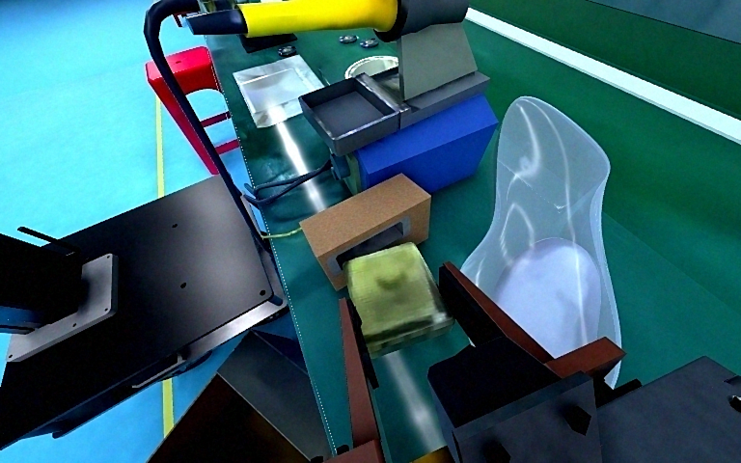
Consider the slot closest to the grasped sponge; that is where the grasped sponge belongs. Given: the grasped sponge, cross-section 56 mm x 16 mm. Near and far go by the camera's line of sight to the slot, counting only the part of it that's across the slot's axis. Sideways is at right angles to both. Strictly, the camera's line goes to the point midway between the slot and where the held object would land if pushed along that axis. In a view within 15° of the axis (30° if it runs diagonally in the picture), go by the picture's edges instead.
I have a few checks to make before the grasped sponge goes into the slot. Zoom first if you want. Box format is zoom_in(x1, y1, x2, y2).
zoom_in(270, 190, 480, 400)
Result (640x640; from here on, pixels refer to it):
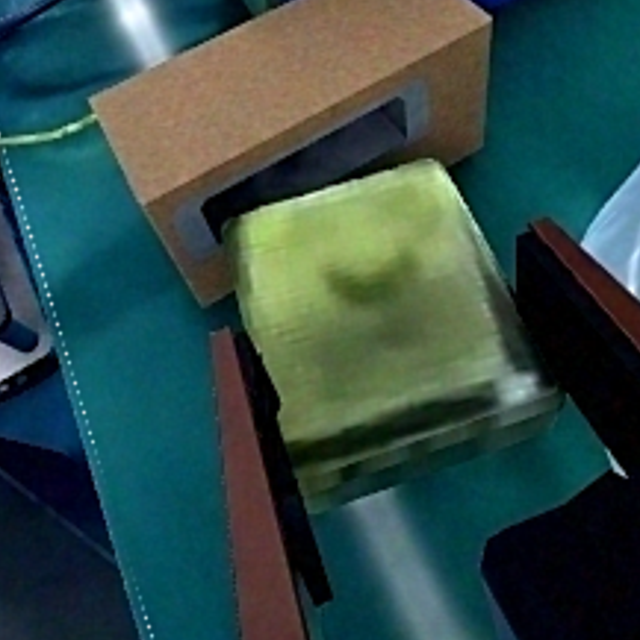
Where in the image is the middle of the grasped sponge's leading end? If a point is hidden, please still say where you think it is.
(331, 201)
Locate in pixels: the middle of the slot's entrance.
(310, 169)
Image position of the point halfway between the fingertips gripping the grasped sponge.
(393, 323)
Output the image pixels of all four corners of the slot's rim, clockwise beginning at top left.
(197, 204), (404, 93), (407, 139), (217, 245)
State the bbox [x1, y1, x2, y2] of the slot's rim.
[197, 93, 407, 245]
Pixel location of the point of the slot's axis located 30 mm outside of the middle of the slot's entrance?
(374, 253)
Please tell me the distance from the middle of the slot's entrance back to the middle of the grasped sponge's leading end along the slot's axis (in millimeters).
10.2
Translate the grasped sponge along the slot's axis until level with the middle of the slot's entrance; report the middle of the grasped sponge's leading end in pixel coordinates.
(311, 175)
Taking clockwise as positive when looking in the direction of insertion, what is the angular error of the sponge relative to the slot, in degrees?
3°
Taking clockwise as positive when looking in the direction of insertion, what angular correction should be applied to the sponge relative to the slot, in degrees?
-3°
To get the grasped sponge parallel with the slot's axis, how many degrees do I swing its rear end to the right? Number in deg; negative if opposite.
13
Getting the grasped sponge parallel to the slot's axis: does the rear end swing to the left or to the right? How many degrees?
13° right
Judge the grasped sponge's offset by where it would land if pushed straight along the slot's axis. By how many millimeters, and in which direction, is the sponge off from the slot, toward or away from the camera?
2.2 mm away from the camera
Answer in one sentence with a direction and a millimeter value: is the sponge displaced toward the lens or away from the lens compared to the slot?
It is displaced 2.2 mm away from the lens.
